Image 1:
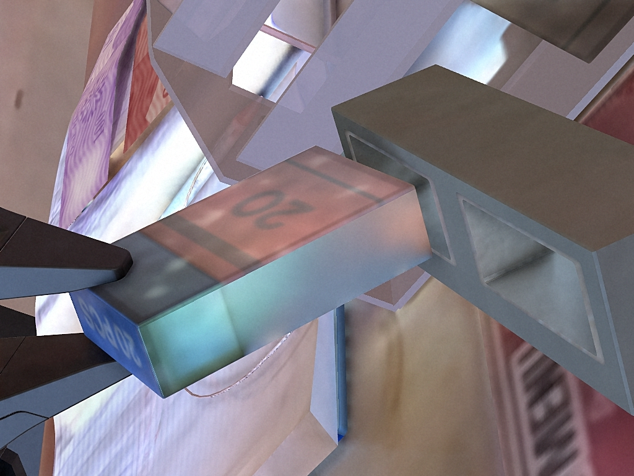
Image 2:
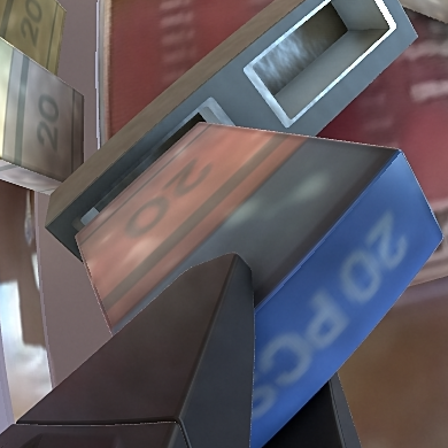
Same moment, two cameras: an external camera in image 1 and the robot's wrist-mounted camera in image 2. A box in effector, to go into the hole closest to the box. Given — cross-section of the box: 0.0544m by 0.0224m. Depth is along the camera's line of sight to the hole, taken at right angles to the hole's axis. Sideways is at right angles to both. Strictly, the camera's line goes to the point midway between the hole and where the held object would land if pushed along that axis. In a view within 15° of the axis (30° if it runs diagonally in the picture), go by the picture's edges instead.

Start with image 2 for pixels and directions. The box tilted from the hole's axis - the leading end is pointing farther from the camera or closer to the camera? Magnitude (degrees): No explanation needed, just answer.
2° farther
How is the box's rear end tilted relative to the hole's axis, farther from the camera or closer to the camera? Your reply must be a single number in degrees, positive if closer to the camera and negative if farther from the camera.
+2
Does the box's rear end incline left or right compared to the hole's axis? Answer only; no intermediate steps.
Right
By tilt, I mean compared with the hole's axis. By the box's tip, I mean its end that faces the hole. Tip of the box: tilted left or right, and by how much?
Left by 8°
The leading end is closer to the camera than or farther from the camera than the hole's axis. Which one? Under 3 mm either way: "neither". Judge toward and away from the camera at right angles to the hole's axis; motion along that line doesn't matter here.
neither
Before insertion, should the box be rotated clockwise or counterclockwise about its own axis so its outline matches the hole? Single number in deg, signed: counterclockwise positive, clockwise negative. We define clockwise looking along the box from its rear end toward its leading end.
+2
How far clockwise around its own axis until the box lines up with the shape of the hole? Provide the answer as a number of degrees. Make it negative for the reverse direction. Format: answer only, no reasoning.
-2
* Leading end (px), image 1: (372, 198)
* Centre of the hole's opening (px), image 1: (397, 194)
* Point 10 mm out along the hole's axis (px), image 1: (366, 208)
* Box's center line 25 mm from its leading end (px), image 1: (298, 235)
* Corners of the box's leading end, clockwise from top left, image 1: (314, 144), (414, 184), (434, 257), (334, 211)
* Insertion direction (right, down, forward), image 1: [0.89, -0.39, 0.24]
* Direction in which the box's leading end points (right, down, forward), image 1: [0.83, -0.42, 0.36]
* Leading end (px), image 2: (159, 202)
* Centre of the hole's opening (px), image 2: (166, 188)
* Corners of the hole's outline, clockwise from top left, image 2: (79, 220), (206, 104), (249, 158), (129, 267)
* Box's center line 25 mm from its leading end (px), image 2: (186, 223)
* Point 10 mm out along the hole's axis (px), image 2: (172, 197)
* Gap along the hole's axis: 6 mm
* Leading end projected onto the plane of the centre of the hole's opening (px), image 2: (156, 196)
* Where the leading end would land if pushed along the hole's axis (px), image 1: (391, 190)
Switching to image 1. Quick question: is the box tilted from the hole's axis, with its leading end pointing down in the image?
No
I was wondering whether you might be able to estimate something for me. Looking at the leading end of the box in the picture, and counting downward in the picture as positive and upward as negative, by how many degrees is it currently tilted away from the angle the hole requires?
-3°
